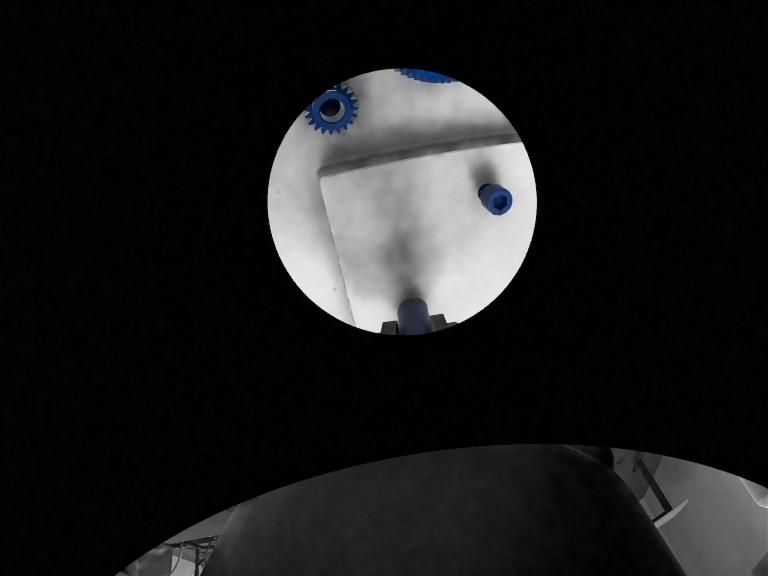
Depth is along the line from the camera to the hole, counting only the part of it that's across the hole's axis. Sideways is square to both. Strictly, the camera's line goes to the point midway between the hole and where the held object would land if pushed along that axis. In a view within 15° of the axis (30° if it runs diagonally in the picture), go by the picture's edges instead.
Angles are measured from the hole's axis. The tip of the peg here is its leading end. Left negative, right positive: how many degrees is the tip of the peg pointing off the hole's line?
8°

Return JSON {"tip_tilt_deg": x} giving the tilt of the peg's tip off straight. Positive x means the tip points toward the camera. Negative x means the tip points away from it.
{"tip_tilt_deg": -10}

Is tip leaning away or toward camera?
away

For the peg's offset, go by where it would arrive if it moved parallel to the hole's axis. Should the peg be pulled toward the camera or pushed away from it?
pushed
